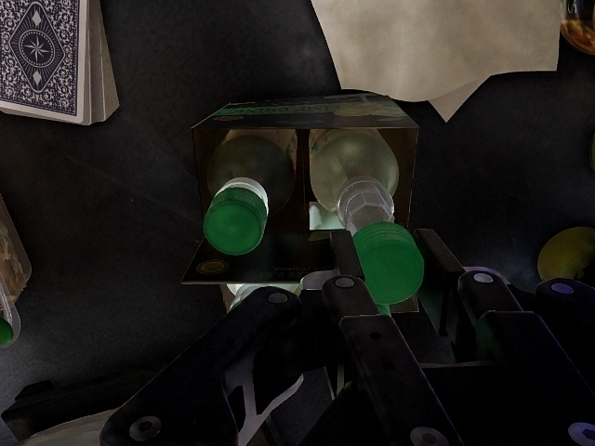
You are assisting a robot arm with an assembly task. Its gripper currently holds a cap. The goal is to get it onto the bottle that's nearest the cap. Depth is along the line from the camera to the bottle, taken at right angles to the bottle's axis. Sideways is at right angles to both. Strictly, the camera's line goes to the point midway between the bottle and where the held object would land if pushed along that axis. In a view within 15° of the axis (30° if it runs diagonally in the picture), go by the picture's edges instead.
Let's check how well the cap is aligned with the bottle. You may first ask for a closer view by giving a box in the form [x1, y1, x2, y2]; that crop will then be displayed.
[300, 170, 440, 310]
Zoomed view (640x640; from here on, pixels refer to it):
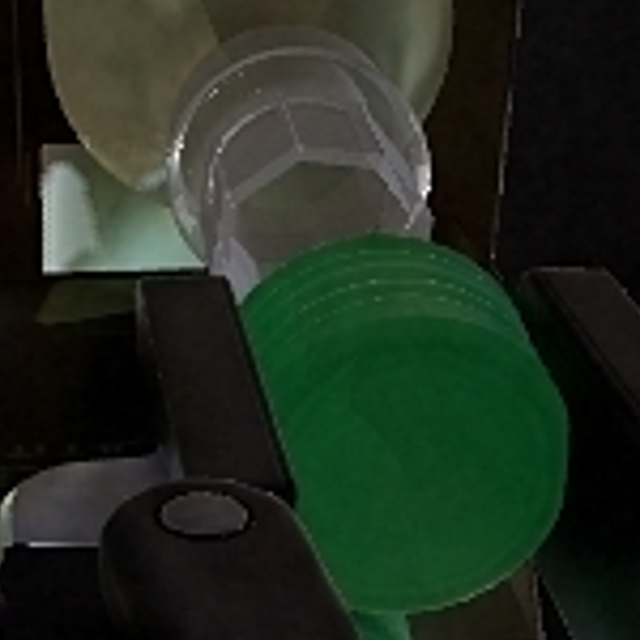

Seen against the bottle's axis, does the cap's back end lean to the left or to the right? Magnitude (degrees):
1° right

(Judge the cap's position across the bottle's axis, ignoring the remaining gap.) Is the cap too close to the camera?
No.

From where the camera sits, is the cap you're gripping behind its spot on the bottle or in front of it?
Behind

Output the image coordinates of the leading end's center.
(365, 370)

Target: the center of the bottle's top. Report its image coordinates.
(321, 247)

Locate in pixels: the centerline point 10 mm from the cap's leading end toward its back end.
(388, 427)

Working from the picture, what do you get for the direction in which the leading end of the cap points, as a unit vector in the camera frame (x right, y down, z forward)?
[-0.01, -0.38, 0.92]

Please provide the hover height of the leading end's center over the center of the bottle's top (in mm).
21

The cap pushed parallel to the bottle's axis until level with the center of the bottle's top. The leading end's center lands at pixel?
(330, 267)

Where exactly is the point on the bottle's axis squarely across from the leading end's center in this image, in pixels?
(355, 348)

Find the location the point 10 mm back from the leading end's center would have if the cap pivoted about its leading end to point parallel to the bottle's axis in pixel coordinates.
(385, 428)
